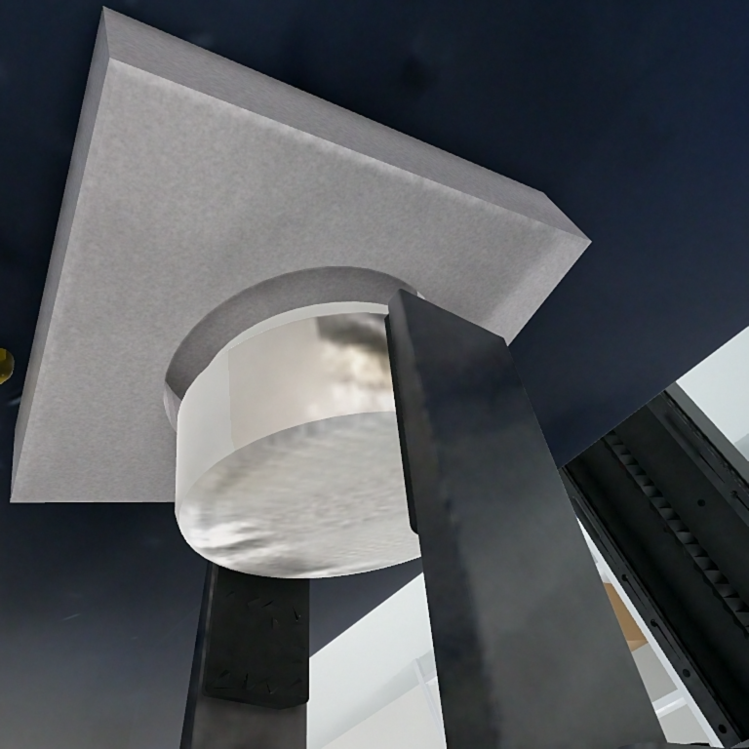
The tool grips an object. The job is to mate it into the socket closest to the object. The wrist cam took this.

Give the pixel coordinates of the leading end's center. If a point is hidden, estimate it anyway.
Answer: [333, 396]
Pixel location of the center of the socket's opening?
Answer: [311, 382]
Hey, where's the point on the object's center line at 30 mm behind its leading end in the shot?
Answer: [352, 510]
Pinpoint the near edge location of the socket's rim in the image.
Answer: [270, 278]
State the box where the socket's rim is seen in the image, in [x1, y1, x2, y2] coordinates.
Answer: [163, 266, 441, 468]
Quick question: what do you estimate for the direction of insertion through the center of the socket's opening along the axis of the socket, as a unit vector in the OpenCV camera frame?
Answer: [-0.33, -0.70, 0.63]
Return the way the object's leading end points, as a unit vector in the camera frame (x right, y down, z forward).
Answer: [-0.17, -0.76, 0.62]
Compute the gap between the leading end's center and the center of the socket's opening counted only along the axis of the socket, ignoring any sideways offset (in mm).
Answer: 11.3 mm
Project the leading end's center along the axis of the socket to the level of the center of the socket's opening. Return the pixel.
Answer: [321, 364]
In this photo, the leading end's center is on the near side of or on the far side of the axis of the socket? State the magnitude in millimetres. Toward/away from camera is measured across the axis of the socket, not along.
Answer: Near side, 5.2 mm
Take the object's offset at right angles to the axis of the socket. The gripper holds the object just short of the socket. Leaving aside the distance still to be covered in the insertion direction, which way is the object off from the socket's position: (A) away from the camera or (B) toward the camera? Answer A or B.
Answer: B
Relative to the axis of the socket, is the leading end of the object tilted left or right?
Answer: Right
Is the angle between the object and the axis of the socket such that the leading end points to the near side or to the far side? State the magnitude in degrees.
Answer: Near side, 1.0°
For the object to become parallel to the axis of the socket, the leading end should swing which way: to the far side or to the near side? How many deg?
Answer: Far side, 1.0°
